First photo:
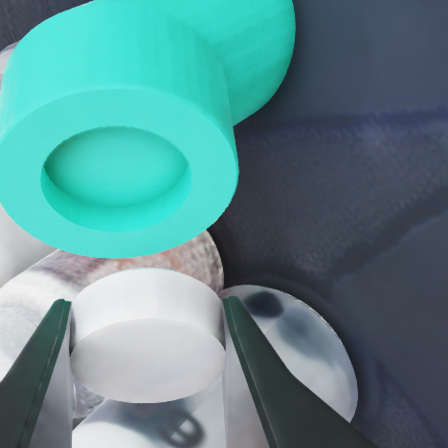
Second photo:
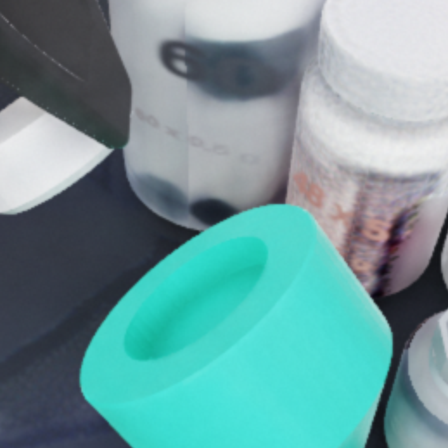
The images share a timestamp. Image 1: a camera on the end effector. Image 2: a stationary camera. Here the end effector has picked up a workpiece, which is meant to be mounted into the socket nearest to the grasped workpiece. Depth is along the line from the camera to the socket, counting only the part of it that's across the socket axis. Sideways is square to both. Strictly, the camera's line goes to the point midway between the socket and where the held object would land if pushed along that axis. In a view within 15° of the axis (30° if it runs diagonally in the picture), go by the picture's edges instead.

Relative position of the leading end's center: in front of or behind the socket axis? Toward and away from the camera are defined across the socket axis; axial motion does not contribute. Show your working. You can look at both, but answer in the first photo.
The first photo: leading end at (146, 310), socket at (116, 182)
The second photo: leading end at (67, 165), socket at (195, 295)
Let g be the gap along the axis, d the offset away from the first photo's camera, and s the offset to the right in the first photo
s ≈ 4.8 mm
In the first photo it looks 22.5 mm out along the axis: 0.72 g + 0.7 d - 0.01 s = 22.5
In the second photo it looks -2.5 mm across the axis (right is positive): 0.67 d - 0.75 s = -2.5
Solving: g = 29.7 mm, d = 1.6 mm
So: Behind

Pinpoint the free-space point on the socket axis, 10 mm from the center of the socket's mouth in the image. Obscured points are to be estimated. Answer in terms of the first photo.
(117, 220)

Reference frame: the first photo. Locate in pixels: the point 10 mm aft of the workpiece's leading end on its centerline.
(147, 359)

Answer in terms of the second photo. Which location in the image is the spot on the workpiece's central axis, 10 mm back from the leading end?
(27, 115)

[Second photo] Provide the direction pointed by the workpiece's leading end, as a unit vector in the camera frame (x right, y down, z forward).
[0.50, 0.76, 0.42]

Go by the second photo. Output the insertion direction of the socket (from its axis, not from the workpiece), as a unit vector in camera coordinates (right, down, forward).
[0.51, 0.75, 0.41]

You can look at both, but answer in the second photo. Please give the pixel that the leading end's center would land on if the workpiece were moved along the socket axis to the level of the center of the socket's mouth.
(177, 296)

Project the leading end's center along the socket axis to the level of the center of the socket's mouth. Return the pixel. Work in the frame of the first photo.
(141, 187)

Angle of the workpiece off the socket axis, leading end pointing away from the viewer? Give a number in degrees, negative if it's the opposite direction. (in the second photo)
1

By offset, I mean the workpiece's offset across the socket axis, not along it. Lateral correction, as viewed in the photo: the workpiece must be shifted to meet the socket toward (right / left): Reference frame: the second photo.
Right

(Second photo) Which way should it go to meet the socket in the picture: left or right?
Right
